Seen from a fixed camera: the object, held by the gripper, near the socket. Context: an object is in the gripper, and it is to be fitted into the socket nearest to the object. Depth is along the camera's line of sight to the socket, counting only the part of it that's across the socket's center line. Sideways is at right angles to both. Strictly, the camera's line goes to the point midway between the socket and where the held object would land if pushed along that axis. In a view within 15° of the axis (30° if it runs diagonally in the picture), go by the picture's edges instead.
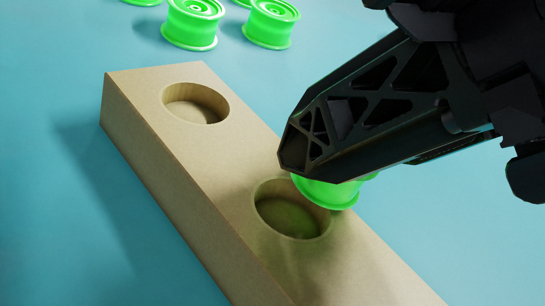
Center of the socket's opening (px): (293, 207)
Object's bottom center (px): (324, 180)
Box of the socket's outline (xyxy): [254, 178, 330, 239]
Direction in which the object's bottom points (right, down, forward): [-0.36, 0.69, 0.64]
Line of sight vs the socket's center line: 48°
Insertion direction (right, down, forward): [-0.30, 0.74, 0.60]
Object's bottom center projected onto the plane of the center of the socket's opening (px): (318, 191)
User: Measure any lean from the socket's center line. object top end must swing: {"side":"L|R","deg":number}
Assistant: {"side":"L","deg":4}
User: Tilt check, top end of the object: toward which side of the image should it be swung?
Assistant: Left
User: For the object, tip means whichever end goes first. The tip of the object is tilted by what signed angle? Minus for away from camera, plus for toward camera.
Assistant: -2°
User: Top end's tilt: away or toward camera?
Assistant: toward
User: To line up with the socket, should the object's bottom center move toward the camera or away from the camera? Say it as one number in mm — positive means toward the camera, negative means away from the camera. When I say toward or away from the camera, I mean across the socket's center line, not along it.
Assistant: 13.5
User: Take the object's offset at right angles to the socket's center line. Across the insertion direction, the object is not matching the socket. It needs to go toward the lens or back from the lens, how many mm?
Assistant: Toward the lens, 13.5 mm.
